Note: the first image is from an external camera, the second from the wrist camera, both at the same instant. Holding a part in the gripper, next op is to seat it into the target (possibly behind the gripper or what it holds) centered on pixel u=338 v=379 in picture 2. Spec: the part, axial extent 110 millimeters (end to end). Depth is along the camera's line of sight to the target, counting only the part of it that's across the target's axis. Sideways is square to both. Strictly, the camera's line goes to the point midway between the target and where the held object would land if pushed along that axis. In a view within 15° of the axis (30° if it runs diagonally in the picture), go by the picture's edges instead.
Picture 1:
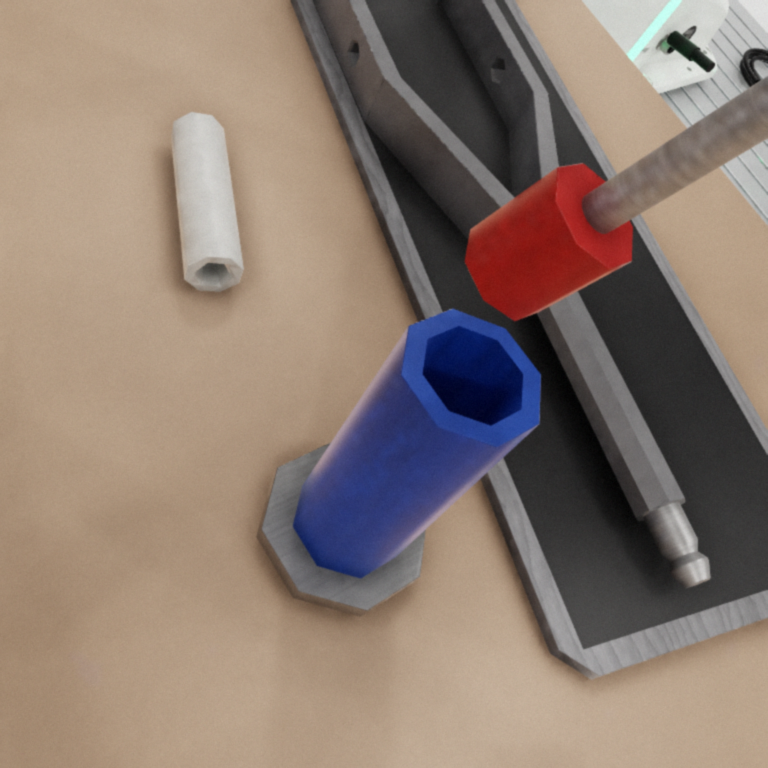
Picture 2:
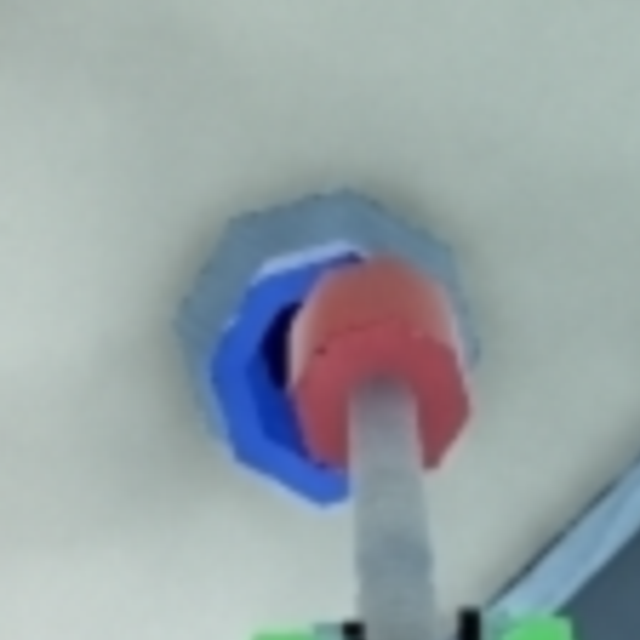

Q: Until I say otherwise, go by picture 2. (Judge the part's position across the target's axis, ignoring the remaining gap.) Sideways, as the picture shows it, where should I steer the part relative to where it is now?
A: Further left

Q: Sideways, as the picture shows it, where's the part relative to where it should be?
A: Too far right

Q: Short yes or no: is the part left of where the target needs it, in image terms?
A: No

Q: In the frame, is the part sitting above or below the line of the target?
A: Above

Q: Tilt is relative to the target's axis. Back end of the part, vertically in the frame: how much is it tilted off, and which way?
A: 17.1°, down

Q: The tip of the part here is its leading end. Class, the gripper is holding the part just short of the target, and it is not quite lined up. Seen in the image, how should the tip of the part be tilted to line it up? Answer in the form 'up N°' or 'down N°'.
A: down 17.1°
